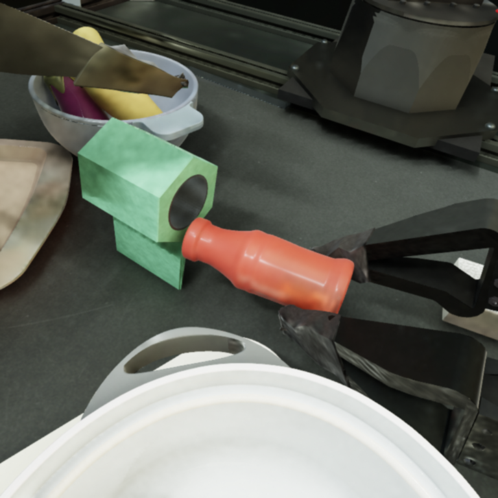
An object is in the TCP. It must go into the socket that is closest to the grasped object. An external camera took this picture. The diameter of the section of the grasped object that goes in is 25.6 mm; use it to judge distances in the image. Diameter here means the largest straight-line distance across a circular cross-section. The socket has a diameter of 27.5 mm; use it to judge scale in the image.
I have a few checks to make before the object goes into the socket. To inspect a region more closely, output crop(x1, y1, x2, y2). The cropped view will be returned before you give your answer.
crop(140, 80, 410, 350)
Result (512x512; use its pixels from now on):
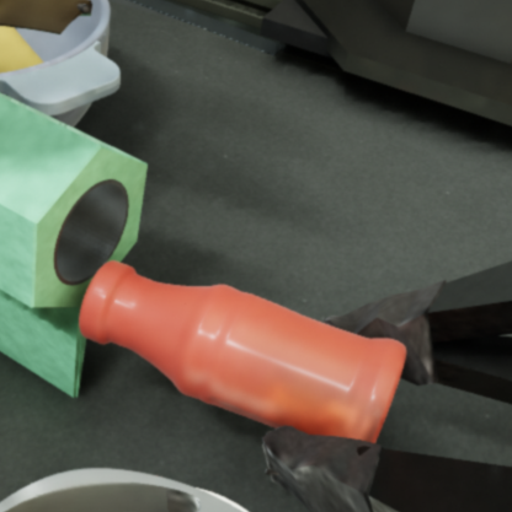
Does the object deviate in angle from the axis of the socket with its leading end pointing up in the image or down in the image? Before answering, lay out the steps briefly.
Leading end at (97, 298)
50 mm back along its center line: (280, 368)
If it were straight, that would be at (264, 393)
The difference has a component of 28.9 px up in the image
At about 4.2 px/mm, that's 28.9 / 4.2 = 6.9 mm
Its rear end leans asin(6.9 / 50) = 8° that way, so its leading end points down in the image
Answer: down
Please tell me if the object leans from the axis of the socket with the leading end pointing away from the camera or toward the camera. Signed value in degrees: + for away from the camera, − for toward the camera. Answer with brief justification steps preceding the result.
If it were straight, the object would be seen about 63° from end-on
It's seen about 70° from end-on
Its rear end leans 70 - 63 = 7° away from the camera, so its leading end points toward the camera
Answer: -7
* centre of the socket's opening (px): (93, 233)
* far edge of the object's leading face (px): (109, 303)
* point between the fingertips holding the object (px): (294, 387)
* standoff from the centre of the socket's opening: 8.8 mm
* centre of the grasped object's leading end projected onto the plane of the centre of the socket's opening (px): (70, 282)
